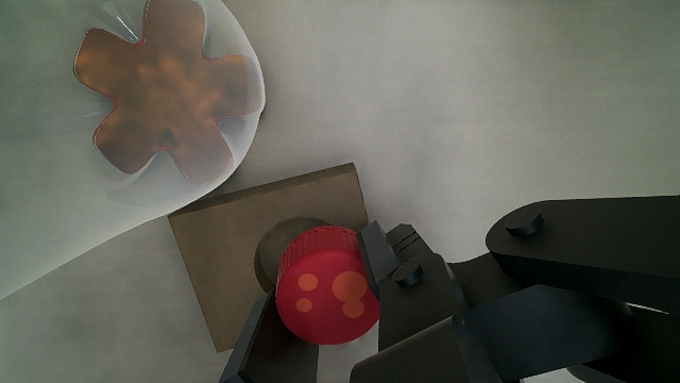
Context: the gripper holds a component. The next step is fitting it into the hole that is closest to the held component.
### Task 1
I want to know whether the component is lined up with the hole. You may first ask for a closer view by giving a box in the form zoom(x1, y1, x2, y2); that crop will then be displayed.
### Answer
zoom(190, 130, 420, 360)
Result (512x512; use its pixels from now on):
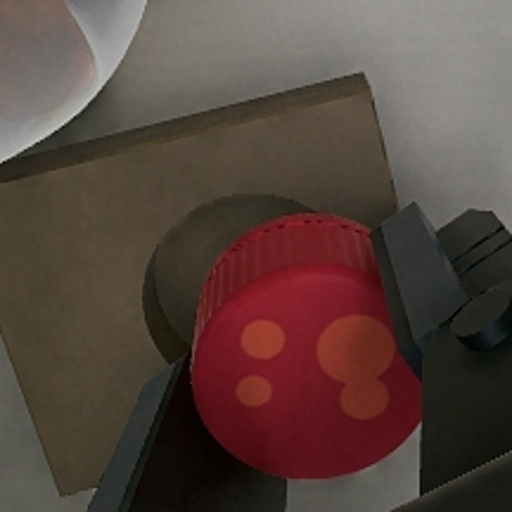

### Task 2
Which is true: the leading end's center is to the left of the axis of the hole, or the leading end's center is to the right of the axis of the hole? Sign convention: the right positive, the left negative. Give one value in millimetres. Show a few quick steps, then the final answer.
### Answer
Leading end at [309, 314], hole at [254, 300]
Gap along the axis ≈ 9.6 mm
Pushed straight in, it lands at [309, 286]
Its miss has a component of 53.7 px to the right
Scale that way ≈ 6.88 px/mm
Offset = 53.7 / 6.88 = 7.8 mm
Final answer: 7.8

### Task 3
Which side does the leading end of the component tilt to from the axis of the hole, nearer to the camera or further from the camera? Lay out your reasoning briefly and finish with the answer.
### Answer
Leading end at [309, 314]
10 mm back along its center line: [312, 355]
If it were straight, that would be at [309, 349]
The difference has a component of 5.8 px further from the camera
At about 7.59 px/mm, that's 5.8 / 7.59 = 0.8 mm
Its back end leans asin(0.8 / 10) = 5° that way, so its leading end points nearer to the camera
Final answer: nearer

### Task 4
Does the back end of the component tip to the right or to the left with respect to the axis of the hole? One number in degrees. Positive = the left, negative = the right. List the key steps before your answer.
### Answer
Leading end at [309, 314]
10 mm back along its center line: [312, 355]
If it were straight, that would be at [309, 349]
The difference has a component of 4.0 px to the right
At about 8.21 px/mm, that's 4.0 / 8.21 = 0.5 mm
Its back end leans asin(0.5 / 10) = 3° that way, so its leading end points to the left
Final answer: -3

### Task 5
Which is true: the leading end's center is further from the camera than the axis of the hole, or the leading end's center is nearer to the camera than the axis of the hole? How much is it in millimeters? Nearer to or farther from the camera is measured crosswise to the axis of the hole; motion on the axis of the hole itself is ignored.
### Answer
nearer, 2.8 mm

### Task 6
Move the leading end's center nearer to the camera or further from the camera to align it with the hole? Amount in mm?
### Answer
further, 2.8 mm
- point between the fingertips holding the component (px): [327, 371]
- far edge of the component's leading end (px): [299, 409]
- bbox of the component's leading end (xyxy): [198, 212, 418, 409]
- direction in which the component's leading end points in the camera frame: [-0.07, -0.29, 0.96]
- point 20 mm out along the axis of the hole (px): [242, 367]
